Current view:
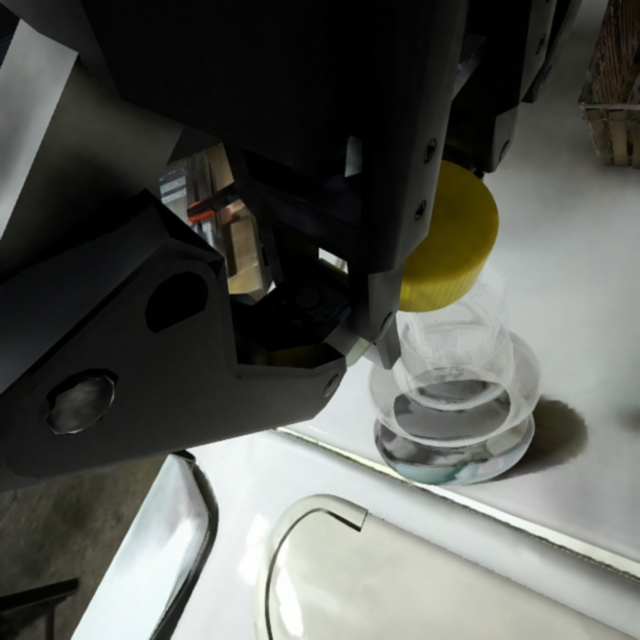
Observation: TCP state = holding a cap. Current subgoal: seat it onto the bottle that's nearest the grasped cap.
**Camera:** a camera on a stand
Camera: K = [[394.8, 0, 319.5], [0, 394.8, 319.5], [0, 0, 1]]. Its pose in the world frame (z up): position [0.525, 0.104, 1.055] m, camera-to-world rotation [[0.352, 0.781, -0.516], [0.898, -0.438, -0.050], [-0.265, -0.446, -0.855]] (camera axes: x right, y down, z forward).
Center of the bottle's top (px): (453, 288)
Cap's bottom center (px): (413, 252)
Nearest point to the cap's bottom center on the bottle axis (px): (454, 265)
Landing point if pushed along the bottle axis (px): (415, 275)

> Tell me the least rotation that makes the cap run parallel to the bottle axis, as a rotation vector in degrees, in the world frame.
[6, -9, 0]

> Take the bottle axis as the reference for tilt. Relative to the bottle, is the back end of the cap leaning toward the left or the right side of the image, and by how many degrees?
Toward the right side, 9 degrees

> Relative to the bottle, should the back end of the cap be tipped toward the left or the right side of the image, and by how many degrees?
Toward the left side, 9 degrees

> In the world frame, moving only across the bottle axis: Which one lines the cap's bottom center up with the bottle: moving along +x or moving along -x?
+x

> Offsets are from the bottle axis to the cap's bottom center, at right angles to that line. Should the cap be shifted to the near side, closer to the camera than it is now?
Yes

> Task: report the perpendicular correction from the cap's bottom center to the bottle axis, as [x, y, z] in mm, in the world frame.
[8.9, 6.6, 0.0]

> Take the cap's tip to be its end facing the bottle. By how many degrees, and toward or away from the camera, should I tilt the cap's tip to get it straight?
5 degrees, toward the camera.

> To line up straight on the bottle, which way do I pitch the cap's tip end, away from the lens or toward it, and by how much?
Toward the lens, 5°
